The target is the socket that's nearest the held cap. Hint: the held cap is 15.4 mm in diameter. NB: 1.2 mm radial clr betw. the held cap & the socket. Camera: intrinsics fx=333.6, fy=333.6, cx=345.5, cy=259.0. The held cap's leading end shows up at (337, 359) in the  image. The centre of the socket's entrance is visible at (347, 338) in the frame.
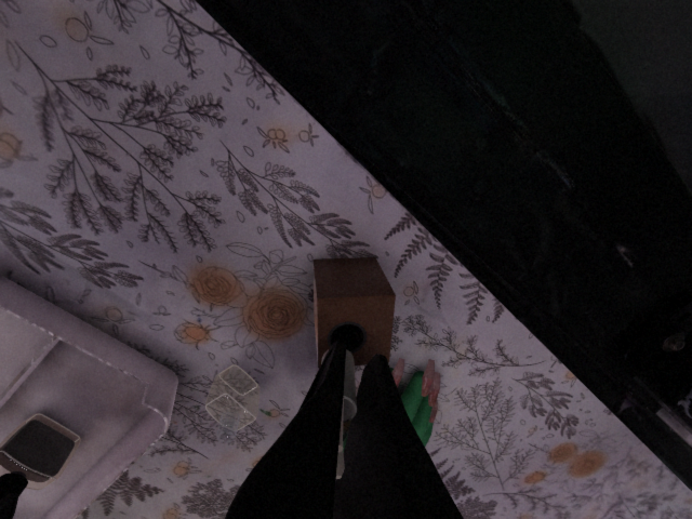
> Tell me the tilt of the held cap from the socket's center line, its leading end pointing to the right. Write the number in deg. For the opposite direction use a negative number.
6.0
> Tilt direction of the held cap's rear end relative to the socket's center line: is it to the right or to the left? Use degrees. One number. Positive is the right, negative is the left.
-6.0
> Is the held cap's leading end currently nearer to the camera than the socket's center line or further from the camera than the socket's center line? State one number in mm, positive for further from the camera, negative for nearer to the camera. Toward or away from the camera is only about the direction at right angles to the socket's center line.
-1
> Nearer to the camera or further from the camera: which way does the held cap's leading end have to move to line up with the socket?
Further
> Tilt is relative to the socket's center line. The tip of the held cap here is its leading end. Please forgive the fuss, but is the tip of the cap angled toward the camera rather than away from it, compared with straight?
No
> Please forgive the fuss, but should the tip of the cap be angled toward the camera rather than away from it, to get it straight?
Yes
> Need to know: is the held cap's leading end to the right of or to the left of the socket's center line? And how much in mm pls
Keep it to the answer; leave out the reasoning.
7 mm left
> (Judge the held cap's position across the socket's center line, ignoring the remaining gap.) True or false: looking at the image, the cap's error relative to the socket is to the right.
False
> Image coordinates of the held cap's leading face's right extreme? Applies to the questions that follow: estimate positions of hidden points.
(353, 357)
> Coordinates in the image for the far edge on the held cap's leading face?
(340, 371)
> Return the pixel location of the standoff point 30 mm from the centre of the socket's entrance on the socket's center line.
(356, 379)
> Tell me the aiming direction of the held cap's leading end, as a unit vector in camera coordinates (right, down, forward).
[-0.02, -0.39, 0.92]
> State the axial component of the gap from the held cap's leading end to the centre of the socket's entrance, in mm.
16
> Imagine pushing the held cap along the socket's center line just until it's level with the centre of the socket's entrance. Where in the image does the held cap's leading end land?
(334, 339)
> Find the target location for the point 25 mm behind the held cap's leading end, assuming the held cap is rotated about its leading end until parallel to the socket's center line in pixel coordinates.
(344, 399)
